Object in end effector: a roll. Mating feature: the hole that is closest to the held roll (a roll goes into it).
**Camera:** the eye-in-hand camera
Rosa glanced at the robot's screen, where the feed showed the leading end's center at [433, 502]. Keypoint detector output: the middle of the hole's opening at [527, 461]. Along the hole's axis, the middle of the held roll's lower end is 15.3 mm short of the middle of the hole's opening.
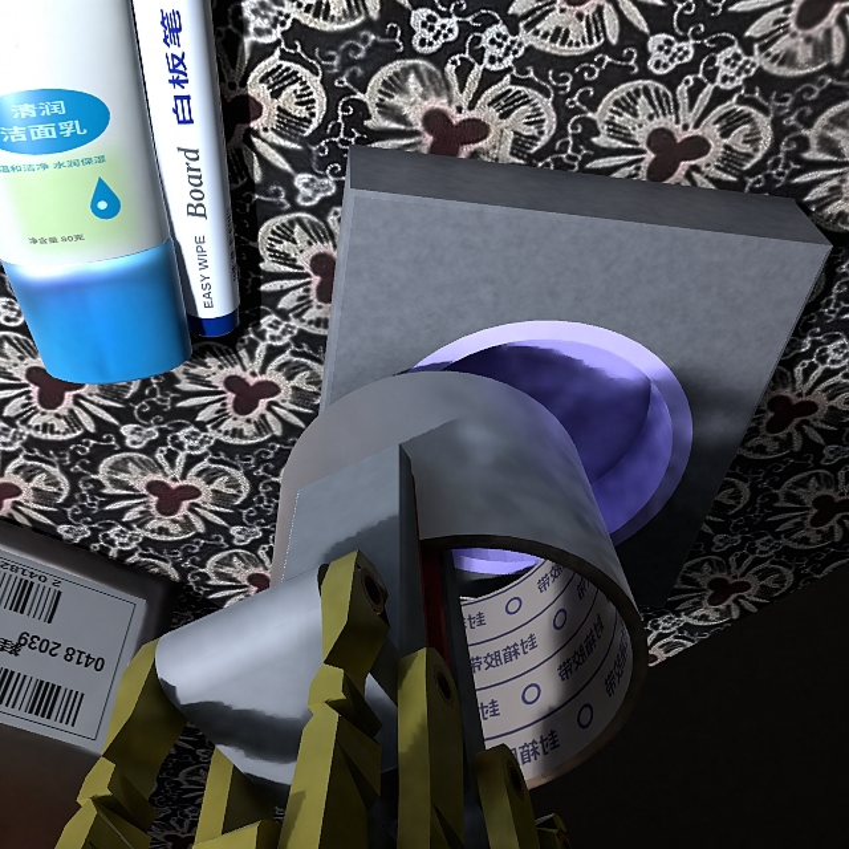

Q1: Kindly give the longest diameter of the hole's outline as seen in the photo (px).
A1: 294 px
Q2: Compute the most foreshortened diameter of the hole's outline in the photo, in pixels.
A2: 218 px
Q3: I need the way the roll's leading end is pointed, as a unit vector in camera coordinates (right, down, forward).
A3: [-0.06, -0.54, 0.84]
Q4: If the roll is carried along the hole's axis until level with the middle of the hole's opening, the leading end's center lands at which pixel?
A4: [429, 464]
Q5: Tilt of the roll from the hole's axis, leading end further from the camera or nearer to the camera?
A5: further
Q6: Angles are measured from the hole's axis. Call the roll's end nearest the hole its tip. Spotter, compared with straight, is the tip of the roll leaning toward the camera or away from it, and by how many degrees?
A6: Away from the camera, 5°
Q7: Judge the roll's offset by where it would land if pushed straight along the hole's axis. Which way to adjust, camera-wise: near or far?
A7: Far.
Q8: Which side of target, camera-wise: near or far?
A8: Near.
